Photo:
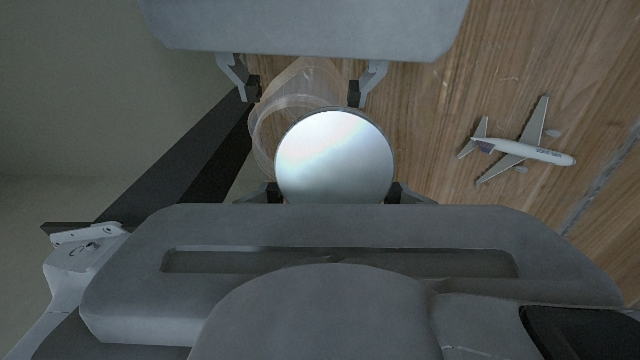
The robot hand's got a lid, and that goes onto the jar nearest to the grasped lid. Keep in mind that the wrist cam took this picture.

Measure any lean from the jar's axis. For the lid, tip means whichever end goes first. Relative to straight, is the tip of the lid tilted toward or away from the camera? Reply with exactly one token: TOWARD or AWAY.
AWAY

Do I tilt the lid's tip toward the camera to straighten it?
Yes.

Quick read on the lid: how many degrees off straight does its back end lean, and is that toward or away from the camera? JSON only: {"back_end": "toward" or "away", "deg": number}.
{"back_end": "toward", "deg": 13.3}

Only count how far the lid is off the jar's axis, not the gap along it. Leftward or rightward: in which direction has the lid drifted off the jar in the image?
Rightward

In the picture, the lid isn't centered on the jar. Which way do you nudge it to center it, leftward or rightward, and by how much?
Leftward, 27 mm

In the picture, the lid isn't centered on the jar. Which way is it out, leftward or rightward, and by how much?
Rightward, 27 mm

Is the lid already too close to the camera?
Yes

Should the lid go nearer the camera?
No

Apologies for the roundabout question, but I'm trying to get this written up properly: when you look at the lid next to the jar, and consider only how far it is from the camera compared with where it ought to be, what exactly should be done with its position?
Move it farther from the camera

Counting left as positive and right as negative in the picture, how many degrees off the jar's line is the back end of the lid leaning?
1.8°

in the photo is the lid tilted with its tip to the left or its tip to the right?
right

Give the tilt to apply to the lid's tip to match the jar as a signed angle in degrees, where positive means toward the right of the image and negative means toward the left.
-1.8°
